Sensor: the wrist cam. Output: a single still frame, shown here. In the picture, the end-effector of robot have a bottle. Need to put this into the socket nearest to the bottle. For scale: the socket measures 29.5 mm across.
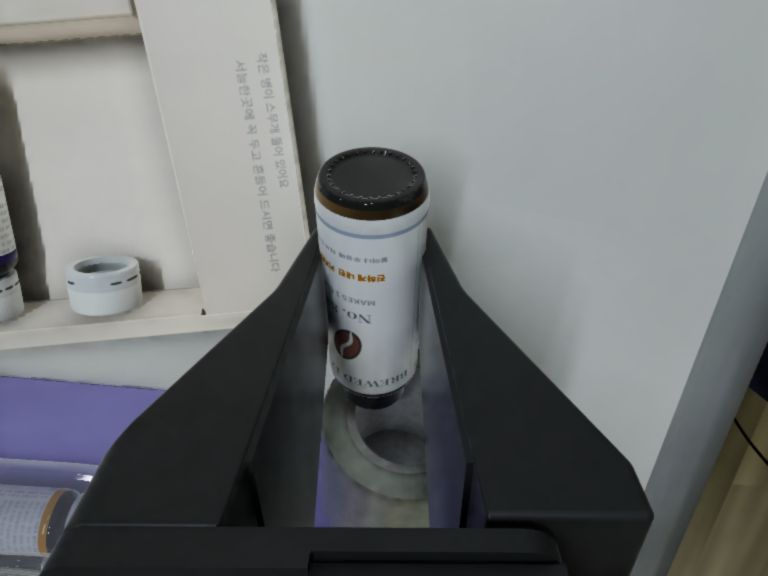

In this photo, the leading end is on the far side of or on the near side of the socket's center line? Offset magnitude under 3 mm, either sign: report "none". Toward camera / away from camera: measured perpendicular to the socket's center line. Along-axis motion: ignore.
far side
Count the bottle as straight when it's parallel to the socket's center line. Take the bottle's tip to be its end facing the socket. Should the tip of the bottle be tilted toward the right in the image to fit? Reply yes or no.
no
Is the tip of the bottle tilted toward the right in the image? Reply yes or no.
yes
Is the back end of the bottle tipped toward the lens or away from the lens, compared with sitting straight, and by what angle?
Away from the lens, 5°
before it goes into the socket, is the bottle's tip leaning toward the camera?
yes
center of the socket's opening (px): (406, 415)
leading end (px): (373, 383)
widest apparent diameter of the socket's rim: 102 px
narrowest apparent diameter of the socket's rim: 91 px
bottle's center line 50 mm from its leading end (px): (372, 249)
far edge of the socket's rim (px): (412, 372)
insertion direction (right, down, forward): [-0.08, 0.65, 0.76]
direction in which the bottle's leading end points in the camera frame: [-0.01, 0.73, 0.69]
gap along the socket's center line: 6.0 mm
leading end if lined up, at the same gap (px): (408, 405)
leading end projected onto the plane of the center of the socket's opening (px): (372, 394)
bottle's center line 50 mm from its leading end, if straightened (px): (389, 266)
